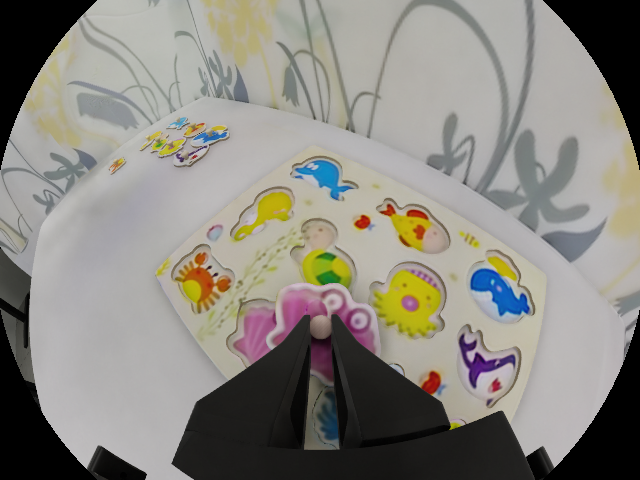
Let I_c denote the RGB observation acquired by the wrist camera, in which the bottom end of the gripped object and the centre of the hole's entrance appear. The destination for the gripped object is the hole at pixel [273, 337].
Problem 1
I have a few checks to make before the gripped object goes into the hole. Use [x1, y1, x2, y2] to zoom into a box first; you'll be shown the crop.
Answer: [160, 190, 450, 480]
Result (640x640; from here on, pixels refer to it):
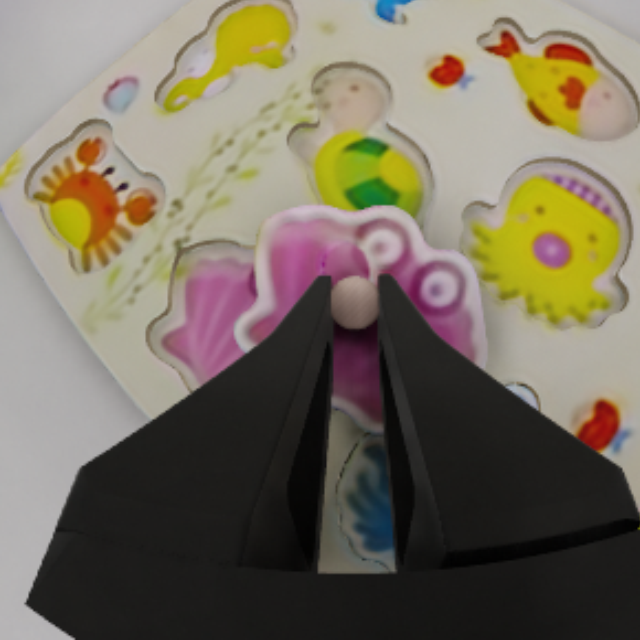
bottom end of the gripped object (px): [363, 311]
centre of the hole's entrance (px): [249, 326]
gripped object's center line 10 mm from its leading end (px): [364, 317]
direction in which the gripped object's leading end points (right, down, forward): [-0.01, 0.26, 0.96]
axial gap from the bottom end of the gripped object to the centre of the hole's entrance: 20 mm
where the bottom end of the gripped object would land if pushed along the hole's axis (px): [364, 325]
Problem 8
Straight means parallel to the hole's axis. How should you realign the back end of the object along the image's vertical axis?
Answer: Tilt it up
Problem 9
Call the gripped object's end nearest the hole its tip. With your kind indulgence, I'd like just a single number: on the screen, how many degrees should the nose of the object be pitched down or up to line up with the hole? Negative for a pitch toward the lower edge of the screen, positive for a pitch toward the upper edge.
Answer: -20°
